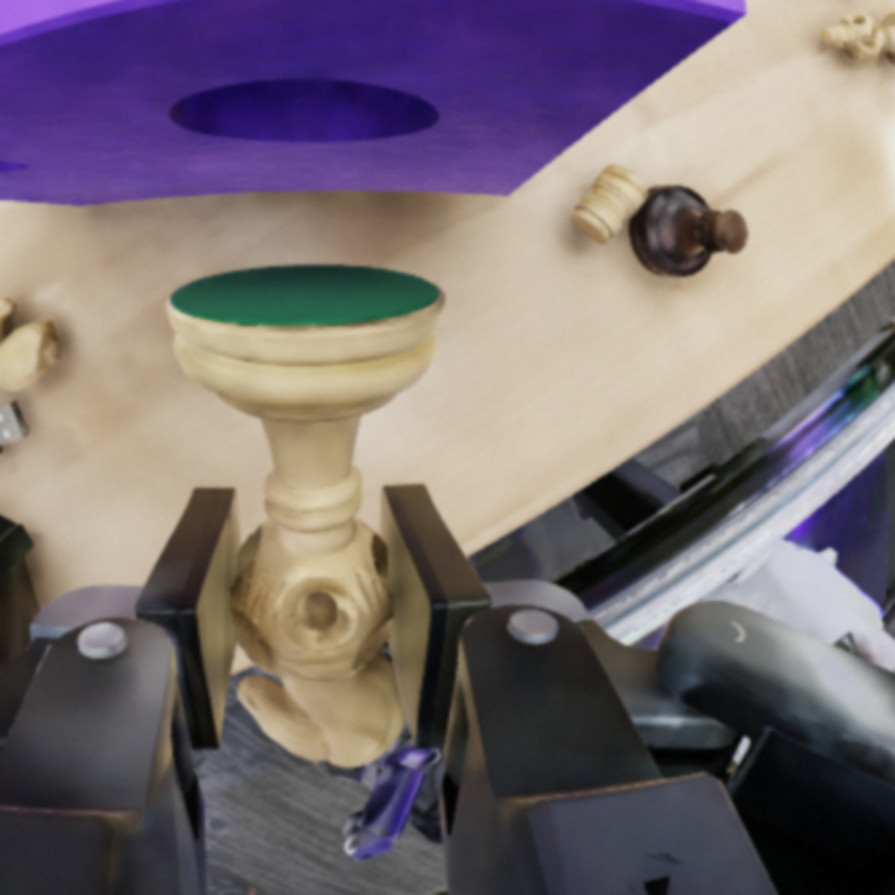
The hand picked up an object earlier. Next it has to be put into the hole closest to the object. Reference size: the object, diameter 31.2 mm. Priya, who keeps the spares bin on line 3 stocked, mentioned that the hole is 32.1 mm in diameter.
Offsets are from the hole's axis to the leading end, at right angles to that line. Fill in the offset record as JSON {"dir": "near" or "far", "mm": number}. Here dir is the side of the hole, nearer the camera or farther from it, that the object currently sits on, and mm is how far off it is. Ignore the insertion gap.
{"dir": "near", "mm": 4.9}
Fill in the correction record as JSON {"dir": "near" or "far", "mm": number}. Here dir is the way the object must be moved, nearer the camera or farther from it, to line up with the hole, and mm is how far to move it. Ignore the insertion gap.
{"dir": "far", "mm": 4.9}
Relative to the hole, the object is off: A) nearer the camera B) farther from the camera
A
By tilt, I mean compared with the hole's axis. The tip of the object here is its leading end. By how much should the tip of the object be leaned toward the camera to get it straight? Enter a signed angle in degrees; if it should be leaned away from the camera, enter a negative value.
-9°
